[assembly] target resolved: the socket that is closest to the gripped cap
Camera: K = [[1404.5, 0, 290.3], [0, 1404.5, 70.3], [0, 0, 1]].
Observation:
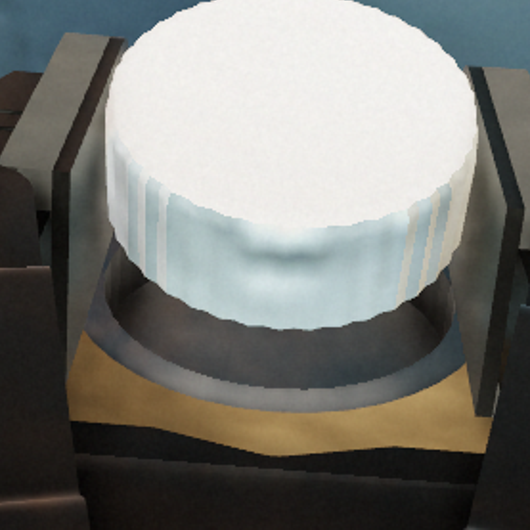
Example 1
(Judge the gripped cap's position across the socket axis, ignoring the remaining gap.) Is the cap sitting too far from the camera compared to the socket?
No

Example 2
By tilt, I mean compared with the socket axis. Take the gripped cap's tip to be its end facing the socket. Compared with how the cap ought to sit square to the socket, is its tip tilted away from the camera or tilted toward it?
Away from the camera

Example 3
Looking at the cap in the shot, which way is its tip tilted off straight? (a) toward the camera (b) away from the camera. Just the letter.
b

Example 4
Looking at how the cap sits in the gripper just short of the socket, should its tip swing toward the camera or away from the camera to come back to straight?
Its tip should swing 15.8° toward the camera.
